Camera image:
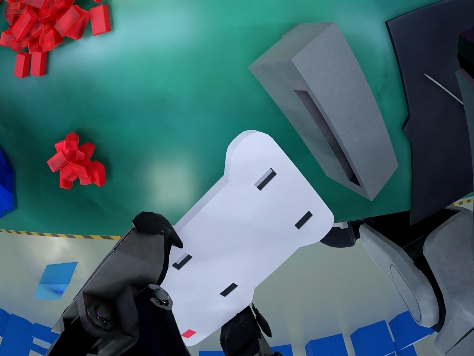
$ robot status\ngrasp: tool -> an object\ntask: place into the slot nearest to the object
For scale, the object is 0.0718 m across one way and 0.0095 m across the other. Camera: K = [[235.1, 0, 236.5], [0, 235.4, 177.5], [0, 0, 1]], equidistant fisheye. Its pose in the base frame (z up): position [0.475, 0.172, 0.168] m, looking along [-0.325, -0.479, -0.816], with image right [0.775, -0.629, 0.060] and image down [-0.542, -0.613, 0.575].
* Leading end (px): (301, 177)
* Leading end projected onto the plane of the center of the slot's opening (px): (337, 137)
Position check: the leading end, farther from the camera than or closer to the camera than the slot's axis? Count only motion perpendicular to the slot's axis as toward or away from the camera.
Closer
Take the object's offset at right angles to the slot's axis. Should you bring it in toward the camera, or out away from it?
Out away from it
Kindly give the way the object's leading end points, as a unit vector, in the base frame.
[0.94, 0.00, -0.34]
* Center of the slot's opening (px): (333, 143)
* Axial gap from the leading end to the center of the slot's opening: 28 mm
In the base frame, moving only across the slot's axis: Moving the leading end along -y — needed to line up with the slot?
Yes
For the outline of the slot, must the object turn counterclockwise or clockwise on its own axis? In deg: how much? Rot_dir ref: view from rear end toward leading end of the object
Clockwise, 5°
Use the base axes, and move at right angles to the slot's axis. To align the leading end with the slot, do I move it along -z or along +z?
-z
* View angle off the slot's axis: 68°
